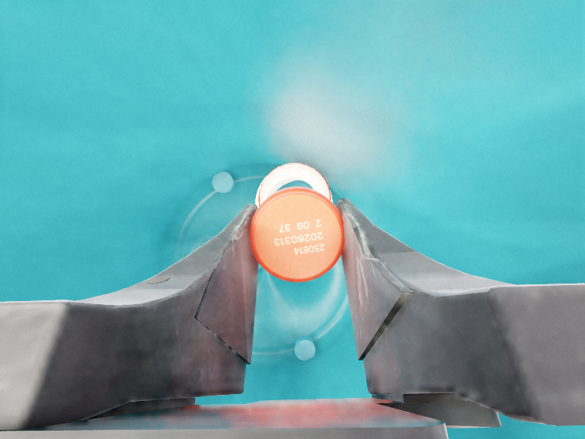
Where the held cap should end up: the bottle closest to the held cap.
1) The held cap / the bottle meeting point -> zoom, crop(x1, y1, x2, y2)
crop(150, 120, 400, 370)
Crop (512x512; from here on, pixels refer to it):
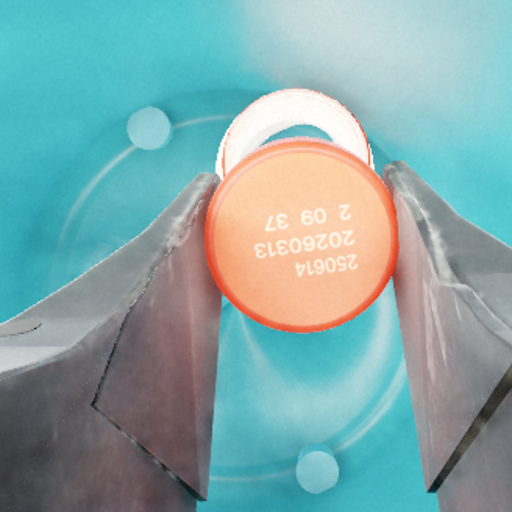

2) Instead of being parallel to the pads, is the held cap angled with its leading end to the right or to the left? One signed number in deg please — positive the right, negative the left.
-2

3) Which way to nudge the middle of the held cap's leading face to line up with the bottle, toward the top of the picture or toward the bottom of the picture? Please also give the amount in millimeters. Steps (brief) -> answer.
Leading end at (301, 229), bottle at (296, 160)
Gap along the axis ≈ 23.7 mm
Pushed straight on, it lands at (299, 225)
Its miss has a component of 64.3 px toward the bottom of the picture
Scale that way ≈ 3.94 px/mm
Offset = 64.3 / 3.94 = 16.3 mm
=> 16.3 mm up

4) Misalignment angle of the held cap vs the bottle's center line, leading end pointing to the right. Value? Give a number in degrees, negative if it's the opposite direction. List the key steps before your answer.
Leading end at (301, 229)
10 mm back along its center line: (302, 239)
If it were straight, that would be at (302, 231)
The difference has a component of 0.1 px to the left
At about 4.99 px/mm, that's 0.1 / 4.99 = 0.0 mm
Its top leans asin(0.0 / 10) = 0° that way
=> 0

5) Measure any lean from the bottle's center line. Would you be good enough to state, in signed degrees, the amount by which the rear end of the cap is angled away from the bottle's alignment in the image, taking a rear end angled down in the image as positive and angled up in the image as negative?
+9°

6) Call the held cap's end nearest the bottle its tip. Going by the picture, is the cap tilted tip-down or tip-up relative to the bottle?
tip-up

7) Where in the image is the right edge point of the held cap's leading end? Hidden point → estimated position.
(393, 229)

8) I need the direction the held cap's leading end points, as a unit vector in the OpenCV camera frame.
[0.00, -0.16, 0.99]

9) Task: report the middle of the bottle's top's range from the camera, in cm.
16.0 cm

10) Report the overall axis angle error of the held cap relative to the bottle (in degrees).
9
